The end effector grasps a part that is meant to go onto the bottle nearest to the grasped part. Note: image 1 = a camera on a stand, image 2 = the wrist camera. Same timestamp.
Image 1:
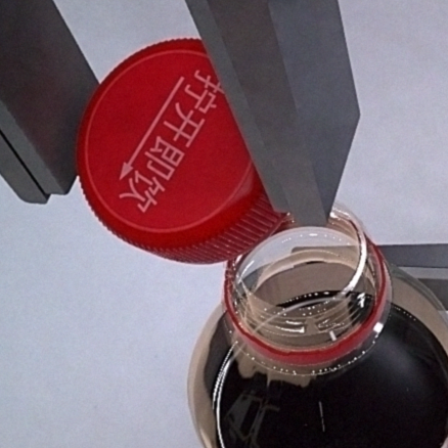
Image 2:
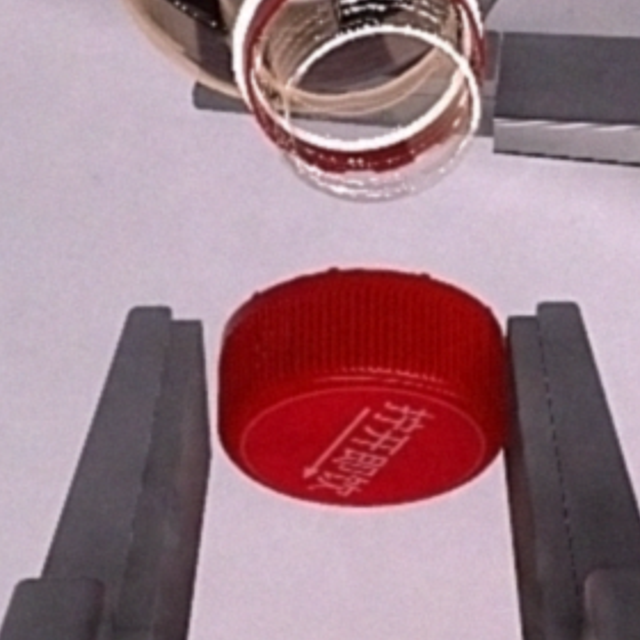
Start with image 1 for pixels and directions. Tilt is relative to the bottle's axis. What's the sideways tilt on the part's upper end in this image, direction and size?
Left, 17°

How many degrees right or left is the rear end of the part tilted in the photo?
17° left.

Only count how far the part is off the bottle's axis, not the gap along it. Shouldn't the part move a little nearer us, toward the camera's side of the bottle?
No

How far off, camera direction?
1.9 mm too close to the camera.

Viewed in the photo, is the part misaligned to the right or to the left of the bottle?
Left

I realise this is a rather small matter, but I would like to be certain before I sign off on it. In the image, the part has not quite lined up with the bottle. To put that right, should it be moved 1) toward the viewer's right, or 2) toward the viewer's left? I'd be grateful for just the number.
1

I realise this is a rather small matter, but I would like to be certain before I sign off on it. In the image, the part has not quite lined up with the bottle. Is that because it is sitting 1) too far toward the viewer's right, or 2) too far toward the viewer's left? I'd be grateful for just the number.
2

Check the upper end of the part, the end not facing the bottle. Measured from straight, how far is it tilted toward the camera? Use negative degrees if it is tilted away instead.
15°

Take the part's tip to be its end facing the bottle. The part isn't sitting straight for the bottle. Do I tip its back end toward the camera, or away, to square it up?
Away
